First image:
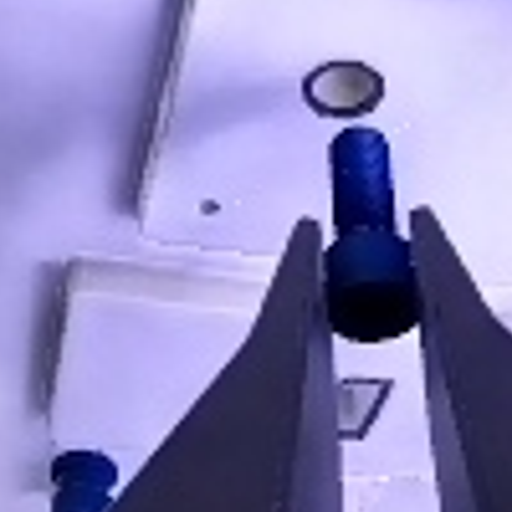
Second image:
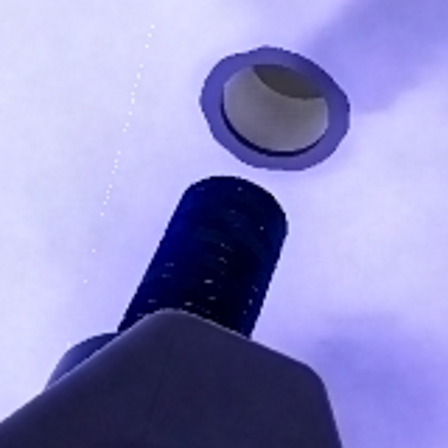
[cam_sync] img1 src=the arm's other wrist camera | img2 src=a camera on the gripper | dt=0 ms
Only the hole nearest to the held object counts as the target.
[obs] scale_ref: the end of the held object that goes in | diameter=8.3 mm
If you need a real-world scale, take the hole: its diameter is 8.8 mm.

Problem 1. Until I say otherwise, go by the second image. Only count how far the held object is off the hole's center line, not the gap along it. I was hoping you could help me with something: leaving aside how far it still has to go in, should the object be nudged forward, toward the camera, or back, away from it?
forward
